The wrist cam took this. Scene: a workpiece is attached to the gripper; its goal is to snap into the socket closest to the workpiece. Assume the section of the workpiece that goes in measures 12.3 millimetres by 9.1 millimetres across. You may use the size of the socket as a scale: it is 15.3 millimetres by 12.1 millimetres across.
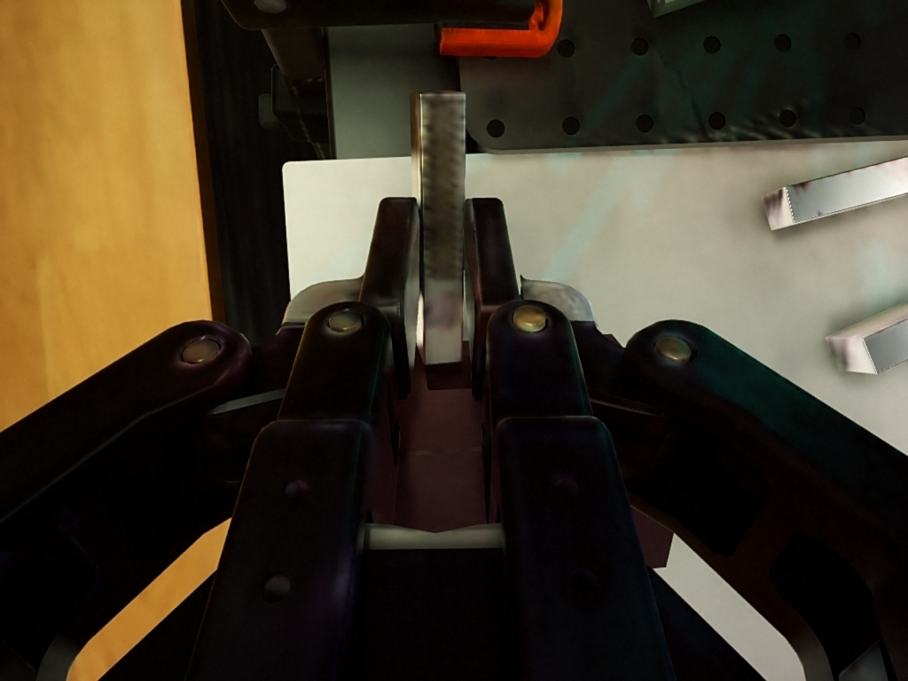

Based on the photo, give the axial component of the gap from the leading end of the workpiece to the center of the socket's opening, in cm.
0.14
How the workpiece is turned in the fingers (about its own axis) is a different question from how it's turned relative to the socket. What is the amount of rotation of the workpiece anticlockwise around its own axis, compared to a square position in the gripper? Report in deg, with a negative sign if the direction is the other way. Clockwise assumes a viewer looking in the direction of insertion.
11
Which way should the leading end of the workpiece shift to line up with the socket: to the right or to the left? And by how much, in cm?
0.30 cm right
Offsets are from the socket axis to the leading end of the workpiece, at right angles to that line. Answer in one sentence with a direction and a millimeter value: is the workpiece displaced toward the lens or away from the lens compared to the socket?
It is displaced 6.1 mm away from the lens.
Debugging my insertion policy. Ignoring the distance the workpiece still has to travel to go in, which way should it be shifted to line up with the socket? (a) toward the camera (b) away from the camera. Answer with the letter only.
a
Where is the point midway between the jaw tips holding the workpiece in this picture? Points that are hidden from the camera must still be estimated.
(442, 239)
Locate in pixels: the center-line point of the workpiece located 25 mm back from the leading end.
(438, 252)
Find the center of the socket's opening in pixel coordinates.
(452, 372)
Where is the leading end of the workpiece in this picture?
(439, 354)
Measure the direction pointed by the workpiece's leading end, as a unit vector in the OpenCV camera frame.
[0.00, 0.90, 0.44]
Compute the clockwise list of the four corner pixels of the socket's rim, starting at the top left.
(423, 357), (473, 355), (483, 387), (427, 390)
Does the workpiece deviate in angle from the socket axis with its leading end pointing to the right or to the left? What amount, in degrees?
0 deg
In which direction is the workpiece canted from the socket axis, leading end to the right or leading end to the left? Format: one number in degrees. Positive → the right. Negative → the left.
0
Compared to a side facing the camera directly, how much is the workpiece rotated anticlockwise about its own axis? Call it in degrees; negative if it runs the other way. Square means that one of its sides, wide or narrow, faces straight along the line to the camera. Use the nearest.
10
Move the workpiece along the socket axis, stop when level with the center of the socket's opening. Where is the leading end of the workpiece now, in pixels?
(439, 359)
